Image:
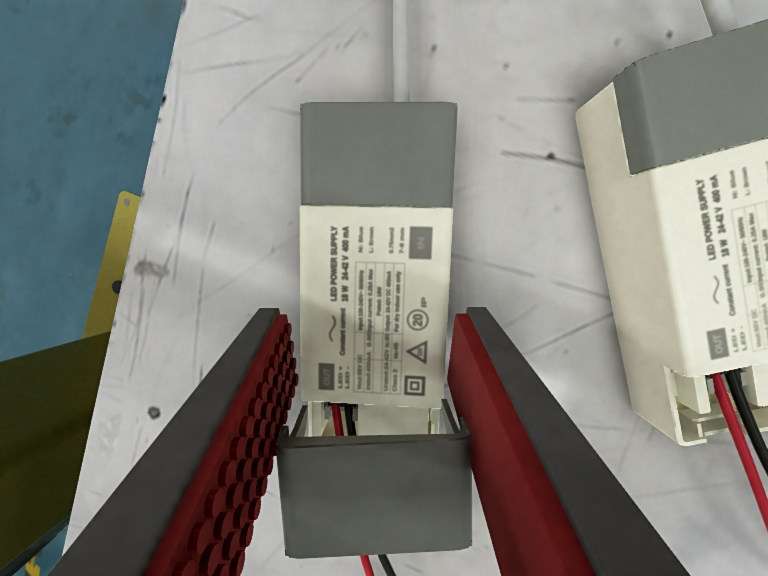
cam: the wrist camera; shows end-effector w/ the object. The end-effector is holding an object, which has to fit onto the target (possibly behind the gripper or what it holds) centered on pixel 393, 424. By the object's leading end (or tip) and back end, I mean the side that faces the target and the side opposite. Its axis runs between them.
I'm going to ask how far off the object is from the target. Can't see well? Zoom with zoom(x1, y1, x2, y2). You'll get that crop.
zoom(210, 340, 420, 550)
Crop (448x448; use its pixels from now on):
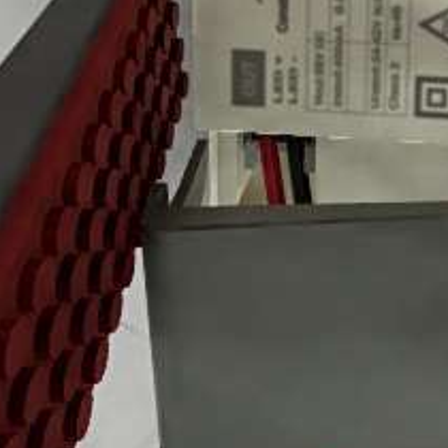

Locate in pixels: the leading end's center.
(355, 219)

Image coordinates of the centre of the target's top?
(390, 179)

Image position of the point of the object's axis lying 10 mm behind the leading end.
(355, 277)

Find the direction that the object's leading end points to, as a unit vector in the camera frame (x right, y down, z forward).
[-0.02, -0.13, 0.99]

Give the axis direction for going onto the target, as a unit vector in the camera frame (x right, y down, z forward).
[0.07, -0.12, 0.99]

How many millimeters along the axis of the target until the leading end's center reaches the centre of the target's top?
10 mm

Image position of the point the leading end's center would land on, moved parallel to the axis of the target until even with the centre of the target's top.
(362, 174)

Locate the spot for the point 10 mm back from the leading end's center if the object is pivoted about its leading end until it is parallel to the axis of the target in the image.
(346, 277)

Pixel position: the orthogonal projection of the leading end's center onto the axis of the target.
(386, 225)

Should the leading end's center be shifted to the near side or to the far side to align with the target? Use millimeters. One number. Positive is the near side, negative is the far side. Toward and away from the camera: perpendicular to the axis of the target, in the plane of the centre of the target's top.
0

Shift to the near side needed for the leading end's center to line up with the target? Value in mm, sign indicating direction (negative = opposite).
0

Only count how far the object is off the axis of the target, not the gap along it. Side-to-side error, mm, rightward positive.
-4 mm

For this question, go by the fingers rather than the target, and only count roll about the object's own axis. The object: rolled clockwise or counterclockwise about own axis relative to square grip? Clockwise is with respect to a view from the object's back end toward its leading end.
Counterclockwise

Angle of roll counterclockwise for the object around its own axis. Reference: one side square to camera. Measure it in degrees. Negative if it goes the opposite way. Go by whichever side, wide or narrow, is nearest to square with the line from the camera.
3

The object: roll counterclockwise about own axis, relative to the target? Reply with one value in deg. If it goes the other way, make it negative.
3

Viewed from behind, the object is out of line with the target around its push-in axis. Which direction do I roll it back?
Clockwise
